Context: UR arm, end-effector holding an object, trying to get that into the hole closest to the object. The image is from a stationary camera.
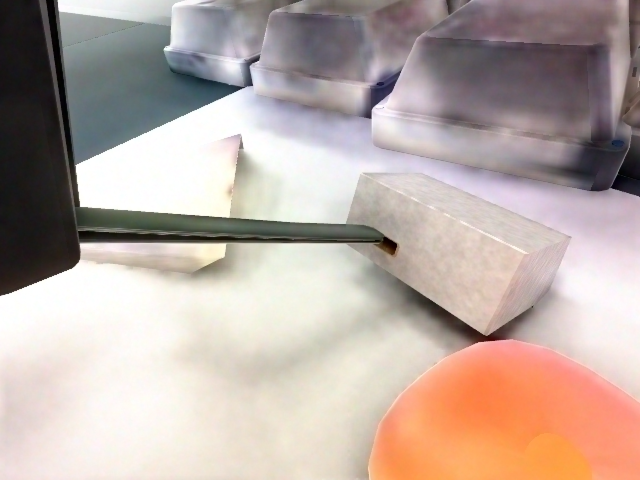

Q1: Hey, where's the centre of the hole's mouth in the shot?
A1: (380, 241)

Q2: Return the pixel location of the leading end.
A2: (377, 234)

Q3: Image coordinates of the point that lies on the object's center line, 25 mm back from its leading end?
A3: (301, 231)

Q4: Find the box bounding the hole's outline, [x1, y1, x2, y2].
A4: [364, 226, 398, 256]

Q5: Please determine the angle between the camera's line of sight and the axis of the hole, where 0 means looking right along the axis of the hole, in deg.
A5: 38

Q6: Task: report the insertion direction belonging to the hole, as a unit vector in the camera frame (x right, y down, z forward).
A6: [0.72, -0.12, 0.68]

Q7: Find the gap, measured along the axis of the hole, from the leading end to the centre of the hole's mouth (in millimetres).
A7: 3.0

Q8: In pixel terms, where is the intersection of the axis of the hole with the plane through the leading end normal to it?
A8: (374, 242)

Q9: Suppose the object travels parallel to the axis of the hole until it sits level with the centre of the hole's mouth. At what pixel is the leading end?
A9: (384, 233)

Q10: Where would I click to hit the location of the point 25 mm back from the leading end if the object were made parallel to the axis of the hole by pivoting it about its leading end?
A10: (314, 244)

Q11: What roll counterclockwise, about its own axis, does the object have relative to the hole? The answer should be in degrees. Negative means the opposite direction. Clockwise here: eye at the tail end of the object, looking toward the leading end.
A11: +4

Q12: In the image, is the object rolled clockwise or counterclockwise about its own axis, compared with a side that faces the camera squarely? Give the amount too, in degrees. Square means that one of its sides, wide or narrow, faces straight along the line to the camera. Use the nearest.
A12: 21° clockwise

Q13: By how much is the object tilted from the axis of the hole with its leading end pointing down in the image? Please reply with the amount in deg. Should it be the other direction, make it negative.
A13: +10

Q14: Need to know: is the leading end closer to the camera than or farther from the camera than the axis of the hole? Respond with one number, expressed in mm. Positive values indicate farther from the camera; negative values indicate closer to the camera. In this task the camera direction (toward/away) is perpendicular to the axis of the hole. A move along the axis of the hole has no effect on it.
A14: -1.7

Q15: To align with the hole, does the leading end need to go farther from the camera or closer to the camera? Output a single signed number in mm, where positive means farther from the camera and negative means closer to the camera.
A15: +1.7

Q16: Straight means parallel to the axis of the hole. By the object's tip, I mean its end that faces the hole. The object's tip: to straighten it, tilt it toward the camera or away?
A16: Away, by 12°.

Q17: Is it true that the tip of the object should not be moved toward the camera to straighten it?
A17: Yes
